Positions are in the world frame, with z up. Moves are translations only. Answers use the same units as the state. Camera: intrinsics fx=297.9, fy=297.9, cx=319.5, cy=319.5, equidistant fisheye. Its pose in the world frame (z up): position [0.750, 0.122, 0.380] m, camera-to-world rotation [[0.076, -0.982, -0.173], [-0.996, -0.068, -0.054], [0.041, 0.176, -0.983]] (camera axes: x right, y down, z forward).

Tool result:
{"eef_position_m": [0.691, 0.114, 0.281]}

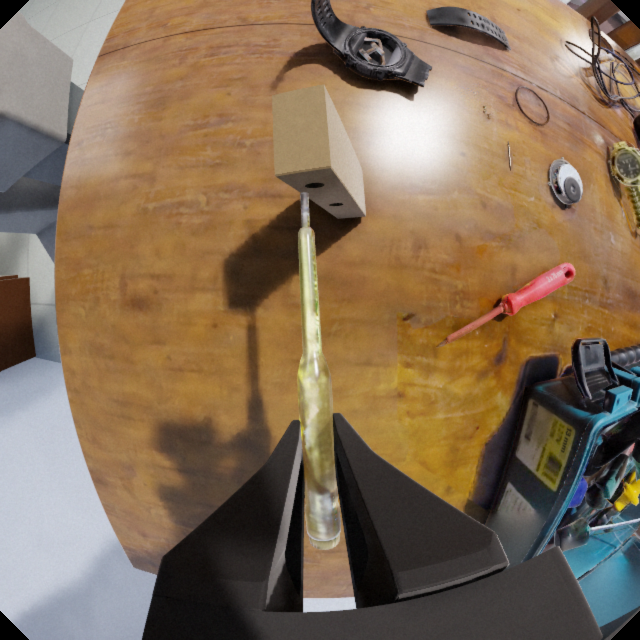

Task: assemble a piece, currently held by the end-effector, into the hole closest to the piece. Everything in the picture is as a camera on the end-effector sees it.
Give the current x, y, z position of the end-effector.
[0.691, 0.114, 0.281]
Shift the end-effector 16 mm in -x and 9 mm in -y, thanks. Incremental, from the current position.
[-0.016, -0.009, 0.000]
